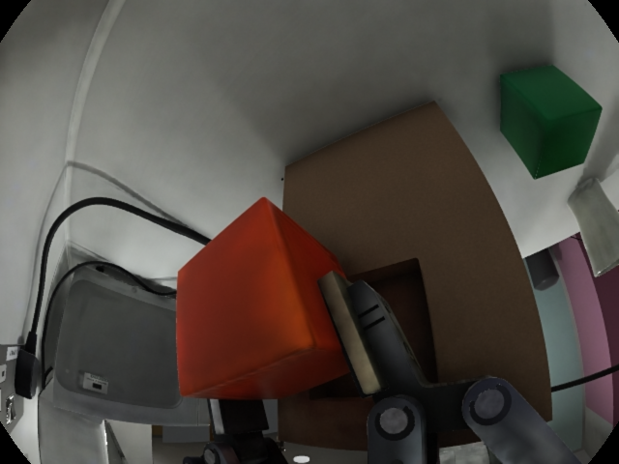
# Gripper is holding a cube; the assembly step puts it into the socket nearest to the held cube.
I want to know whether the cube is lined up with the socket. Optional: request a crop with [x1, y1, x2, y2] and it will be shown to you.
[160, 114, 510, 464]
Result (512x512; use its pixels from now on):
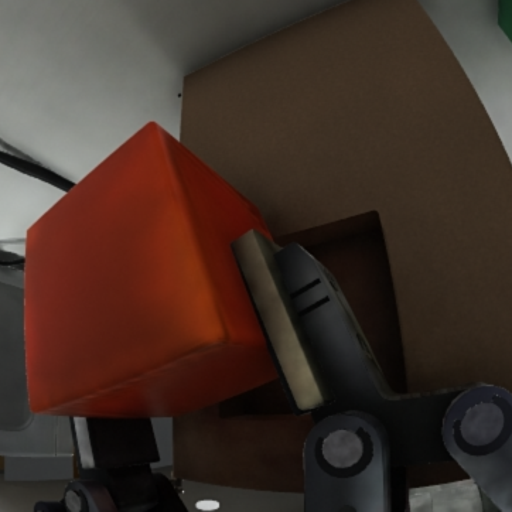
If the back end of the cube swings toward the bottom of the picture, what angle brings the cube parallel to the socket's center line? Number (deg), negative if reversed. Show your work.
Leading end at x=218, y=313
30 mm back along its center line: x=147, y=291
If it were straight, that would be at x=148, y=295
The difference has a component of 3.2 px toward the top of the picture
At about 4.21 px/mm, that's 3.2 / 4.21 = 0.8 mm
Its back end leans asin(0.8 / 30) = 2° that way, so its leading end points toward the bottom of the picture
So: +2
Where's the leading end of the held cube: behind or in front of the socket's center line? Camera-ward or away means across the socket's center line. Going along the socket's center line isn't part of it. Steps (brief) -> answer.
Leading end at x=218, y=313, socket at x=299, y=323
Gap along the axis ≈ 3.4 mm
Pushed straight in, it lands at x=224, y=315
Its miss has a component of 74.8 px away from the viewer
Scale that way ≈ 3.11 px/mm
Offset = 74.8 / 3.11 = 24.1 mm
So: Behind
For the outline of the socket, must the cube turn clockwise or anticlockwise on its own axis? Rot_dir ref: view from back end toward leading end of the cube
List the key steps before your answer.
Across its leading end, its midline runs from x=197, y=246 to x=244, y=392
Matched to the socket, that would run from x=218, y=237 to x=218, y=397
So it's rolled about 20° anticlockwise
So: Clockwise
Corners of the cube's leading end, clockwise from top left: x=144, y=280, x=258, y=206, x=326, y=355, x=176, y=417
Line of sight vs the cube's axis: 35 degrees
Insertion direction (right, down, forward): [0.54, 0.44, 0.72]
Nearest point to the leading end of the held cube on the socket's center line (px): x=295, y=321
